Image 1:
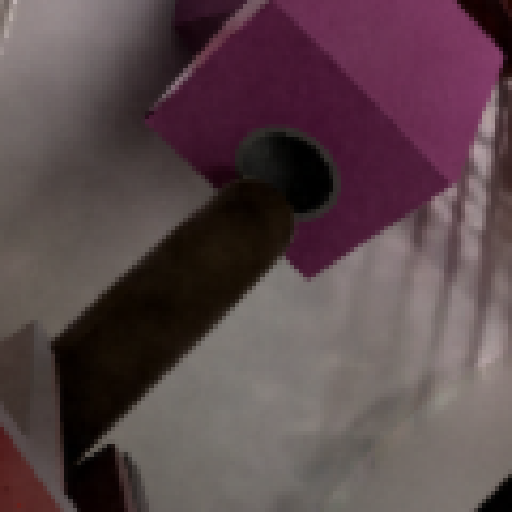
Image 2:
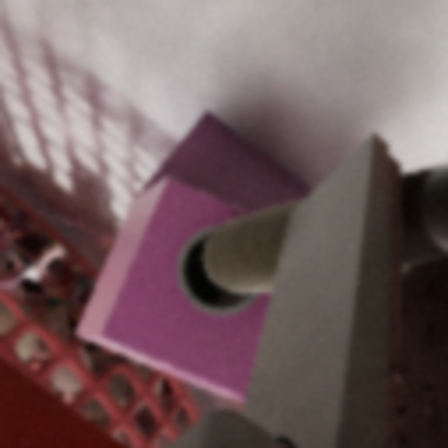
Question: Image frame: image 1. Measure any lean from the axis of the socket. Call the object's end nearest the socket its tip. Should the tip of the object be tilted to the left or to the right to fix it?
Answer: The tip should be tilted to the left.

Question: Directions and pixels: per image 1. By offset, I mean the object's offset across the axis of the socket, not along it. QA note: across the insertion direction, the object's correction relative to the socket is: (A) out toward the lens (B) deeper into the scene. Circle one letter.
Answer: A

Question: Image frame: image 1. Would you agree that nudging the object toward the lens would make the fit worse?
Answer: No

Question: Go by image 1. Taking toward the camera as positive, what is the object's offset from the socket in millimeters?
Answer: -2.4 mm

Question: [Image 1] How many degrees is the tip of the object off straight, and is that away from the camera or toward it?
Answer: 3°, toward the camera

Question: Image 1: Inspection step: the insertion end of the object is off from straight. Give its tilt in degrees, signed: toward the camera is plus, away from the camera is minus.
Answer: 3°
